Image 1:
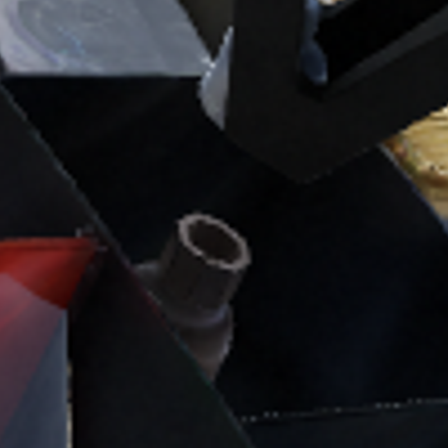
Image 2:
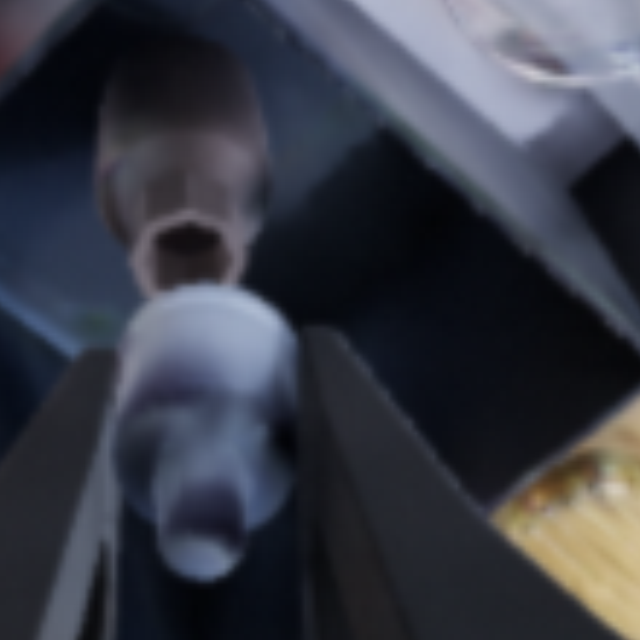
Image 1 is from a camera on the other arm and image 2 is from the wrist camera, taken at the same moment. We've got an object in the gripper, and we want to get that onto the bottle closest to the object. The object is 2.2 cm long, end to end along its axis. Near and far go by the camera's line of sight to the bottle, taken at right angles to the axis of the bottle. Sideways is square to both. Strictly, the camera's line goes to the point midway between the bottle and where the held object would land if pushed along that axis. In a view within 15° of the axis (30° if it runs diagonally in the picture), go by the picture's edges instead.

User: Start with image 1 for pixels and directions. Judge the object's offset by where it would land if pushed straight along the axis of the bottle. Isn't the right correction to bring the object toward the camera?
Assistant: Yes
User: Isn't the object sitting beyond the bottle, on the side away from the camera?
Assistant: Yes
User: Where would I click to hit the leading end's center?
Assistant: [250, 112]
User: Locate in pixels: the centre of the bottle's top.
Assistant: [214, 241]
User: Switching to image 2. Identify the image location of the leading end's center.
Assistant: [210, 362]
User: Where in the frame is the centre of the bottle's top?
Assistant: [187, 261]
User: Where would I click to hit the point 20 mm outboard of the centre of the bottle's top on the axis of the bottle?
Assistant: [191, 383]
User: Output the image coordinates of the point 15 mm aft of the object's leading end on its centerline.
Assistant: [205, 484]
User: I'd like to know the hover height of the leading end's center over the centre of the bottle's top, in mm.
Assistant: 22.0
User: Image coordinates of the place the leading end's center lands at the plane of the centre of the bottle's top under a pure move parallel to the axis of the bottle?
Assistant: [202, 229]
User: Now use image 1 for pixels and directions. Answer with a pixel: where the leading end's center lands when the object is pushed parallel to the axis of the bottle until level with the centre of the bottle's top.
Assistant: [194, 224]
